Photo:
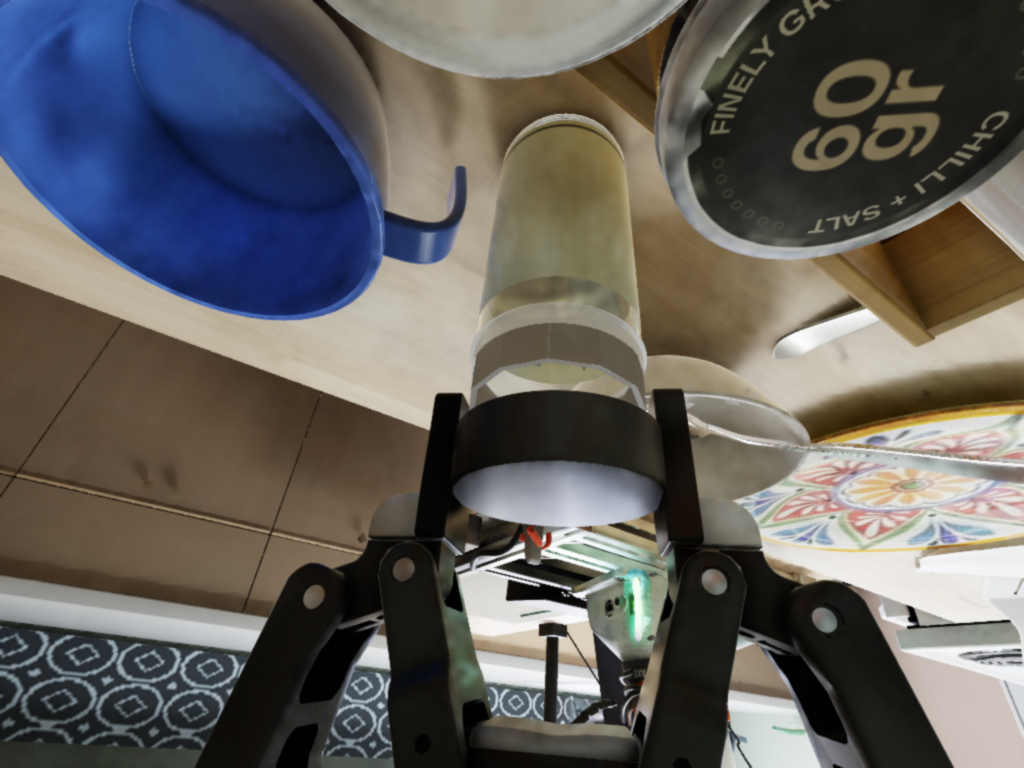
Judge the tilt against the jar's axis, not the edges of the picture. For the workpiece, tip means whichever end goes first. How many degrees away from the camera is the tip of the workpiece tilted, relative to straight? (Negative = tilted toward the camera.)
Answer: -4°

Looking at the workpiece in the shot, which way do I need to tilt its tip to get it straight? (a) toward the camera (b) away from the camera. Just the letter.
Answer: b

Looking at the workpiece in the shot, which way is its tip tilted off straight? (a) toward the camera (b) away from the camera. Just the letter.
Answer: a

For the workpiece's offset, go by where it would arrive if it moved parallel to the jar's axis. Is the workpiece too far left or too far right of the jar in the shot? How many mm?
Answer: Right, 1 mm

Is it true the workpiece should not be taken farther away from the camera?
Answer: Yes
